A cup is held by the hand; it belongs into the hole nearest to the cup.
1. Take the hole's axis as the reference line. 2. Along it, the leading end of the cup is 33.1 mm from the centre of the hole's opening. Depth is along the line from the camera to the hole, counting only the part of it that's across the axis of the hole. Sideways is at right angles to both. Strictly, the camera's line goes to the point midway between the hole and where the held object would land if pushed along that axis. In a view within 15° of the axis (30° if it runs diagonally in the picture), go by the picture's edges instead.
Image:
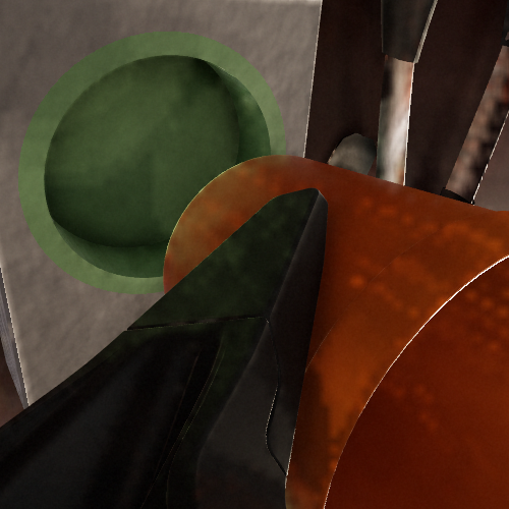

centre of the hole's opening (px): (171, 176)
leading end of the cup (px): (265, 258)
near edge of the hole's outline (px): (80, 94)
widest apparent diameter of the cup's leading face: 214 px
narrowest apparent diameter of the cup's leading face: 171 px
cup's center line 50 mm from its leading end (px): (374, 343)
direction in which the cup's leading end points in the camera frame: [-0.56, -0.37, 0.74]
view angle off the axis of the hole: 33°
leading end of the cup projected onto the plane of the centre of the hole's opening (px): (212, 210)
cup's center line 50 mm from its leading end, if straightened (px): (380, 362)

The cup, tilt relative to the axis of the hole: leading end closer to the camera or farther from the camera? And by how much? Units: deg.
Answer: farther, 8°

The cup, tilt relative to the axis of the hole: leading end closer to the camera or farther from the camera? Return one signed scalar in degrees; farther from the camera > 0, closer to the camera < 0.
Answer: 8

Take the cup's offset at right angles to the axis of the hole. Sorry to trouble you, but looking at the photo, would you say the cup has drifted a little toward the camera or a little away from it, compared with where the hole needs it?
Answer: away

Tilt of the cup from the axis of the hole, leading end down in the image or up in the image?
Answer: down
